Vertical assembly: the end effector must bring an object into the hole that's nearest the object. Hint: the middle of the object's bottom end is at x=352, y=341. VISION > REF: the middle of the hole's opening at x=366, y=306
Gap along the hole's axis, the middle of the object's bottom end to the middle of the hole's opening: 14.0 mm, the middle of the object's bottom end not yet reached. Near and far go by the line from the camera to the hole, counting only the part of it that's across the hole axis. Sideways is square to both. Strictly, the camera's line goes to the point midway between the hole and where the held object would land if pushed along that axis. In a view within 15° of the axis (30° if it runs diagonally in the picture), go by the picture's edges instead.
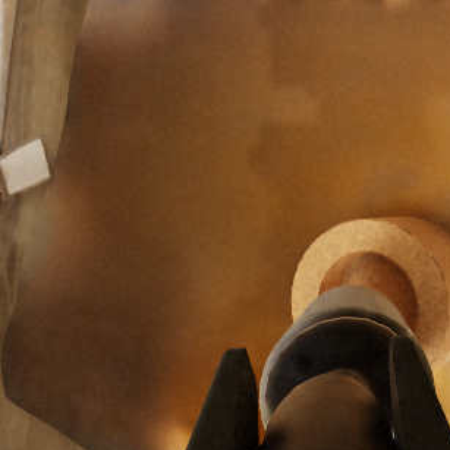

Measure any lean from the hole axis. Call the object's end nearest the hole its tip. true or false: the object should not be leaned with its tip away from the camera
true

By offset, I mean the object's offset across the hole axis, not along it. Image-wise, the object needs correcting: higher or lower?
Higher

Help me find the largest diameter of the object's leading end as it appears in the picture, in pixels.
115 px

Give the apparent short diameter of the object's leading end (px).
112 px

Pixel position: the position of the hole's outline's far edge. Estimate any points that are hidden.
x=320, y=322

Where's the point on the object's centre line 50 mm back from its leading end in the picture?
x=354, y=366

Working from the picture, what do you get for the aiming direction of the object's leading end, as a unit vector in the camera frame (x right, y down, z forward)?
[-0.05, 0.06, 1.00]

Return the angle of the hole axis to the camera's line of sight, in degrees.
26°

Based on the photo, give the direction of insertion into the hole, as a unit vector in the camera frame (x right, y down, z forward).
[0.41, 0.01, 0.91]

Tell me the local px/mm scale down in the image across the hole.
2.6

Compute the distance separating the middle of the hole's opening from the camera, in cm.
27.7 cm

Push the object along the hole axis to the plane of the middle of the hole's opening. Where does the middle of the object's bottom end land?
x=368, y=335
